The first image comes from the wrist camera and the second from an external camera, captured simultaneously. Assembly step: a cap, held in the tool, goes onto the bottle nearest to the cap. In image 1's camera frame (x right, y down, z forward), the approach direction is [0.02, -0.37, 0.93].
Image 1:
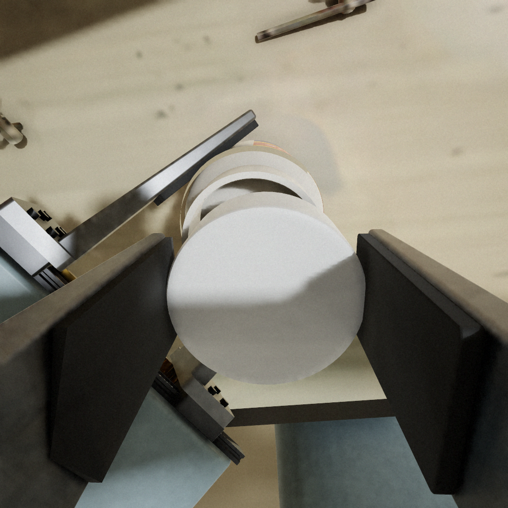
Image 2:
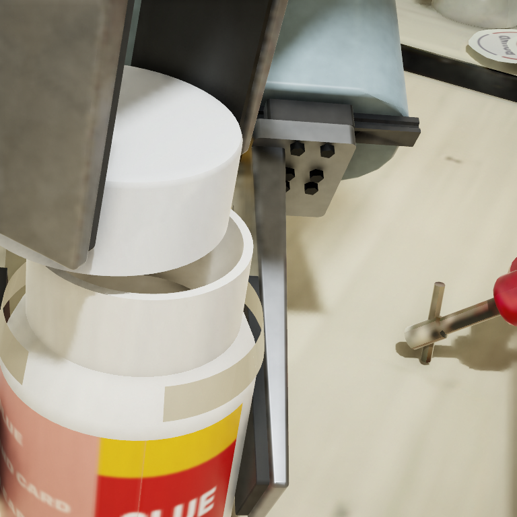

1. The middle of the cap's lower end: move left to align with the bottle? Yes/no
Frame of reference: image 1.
yes
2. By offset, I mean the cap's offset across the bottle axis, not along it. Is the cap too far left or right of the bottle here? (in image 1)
right
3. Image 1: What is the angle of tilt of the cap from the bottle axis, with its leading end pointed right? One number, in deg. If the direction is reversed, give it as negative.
0.8
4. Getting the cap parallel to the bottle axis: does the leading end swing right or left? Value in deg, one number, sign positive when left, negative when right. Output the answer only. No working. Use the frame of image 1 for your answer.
0.8
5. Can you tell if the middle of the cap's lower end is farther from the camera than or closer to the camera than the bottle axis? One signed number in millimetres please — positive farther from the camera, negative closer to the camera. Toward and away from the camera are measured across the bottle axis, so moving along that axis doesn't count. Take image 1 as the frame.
8.0
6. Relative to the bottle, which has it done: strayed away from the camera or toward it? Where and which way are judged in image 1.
away
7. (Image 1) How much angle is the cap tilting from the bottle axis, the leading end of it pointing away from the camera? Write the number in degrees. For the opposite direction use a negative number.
1.7
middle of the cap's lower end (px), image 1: (265, 275)
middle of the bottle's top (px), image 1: (253, 244)
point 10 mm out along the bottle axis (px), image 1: (252, 256)
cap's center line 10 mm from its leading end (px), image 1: (265, 289)
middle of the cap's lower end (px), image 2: (100, 202)
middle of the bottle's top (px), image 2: (142, 232)
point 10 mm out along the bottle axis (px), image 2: (146, 190)
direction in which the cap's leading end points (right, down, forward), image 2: [-0.17, 0.83, 0.53]
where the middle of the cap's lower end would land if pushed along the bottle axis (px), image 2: (99, 226)
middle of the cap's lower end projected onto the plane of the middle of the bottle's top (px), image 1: (265, 267)
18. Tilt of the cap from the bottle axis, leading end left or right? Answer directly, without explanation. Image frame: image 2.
left
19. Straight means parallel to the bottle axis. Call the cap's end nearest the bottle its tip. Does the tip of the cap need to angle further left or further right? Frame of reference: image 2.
Further right
